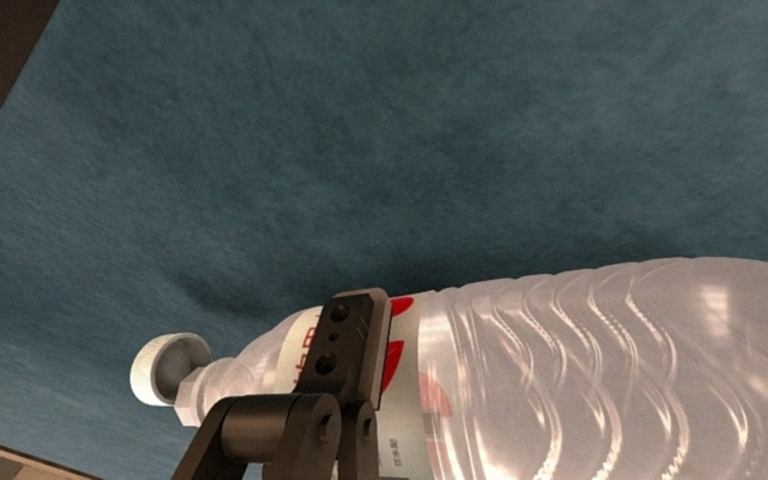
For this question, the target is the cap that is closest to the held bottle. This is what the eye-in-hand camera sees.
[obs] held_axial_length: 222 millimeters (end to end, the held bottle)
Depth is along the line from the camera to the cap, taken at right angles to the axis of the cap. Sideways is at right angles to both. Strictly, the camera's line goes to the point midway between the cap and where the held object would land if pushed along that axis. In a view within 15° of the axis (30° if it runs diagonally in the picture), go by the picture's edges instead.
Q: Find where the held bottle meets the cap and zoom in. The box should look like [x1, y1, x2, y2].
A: [130, 290, 320, 480]
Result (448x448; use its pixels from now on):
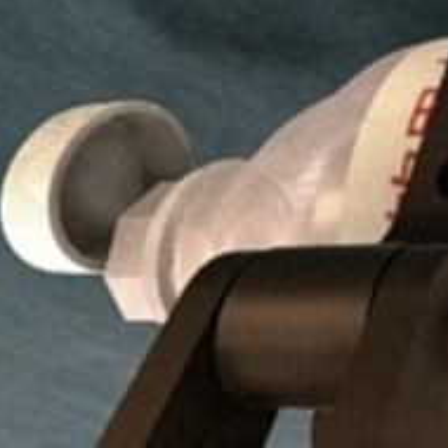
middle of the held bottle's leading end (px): (164, 250)
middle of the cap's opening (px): (126, 183)
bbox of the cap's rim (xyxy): [57, 110, 185, 261]
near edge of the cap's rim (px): (59, 182)
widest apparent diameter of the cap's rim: 157 px
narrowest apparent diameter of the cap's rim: 118 px
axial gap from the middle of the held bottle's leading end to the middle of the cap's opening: 2.3 mm
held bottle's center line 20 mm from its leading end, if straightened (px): (242, 250)

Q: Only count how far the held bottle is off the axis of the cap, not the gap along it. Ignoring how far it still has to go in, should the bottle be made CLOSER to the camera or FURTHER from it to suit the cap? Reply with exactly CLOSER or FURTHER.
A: CLOSER

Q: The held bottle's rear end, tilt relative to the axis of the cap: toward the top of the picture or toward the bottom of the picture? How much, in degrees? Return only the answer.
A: 2 degrees up

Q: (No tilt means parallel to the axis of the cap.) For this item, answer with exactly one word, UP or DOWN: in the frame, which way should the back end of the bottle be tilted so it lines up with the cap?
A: DOWN

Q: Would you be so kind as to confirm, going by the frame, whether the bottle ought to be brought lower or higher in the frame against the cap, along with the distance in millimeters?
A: Higher, 12.4 mm

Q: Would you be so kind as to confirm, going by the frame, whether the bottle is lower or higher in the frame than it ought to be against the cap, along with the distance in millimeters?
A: Lower, 12.4 mm
